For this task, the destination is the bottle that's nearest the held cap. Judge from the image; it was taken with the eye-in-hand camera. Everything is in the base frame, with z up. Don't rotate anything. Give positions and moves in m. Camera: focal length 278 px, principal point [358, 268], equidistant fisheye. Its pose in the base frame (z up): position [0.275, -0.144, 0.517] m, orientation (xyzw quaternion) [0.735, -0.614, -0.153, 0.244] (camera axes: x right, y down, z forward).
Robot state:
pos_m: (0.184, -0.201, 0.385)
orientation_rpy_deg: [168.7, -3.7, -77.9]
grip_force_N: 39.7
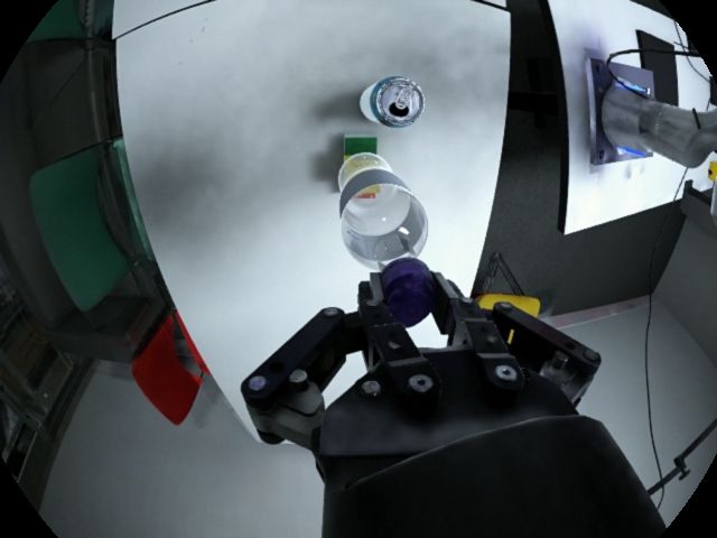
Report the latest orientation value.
[168.7, -3.7, -77.9]
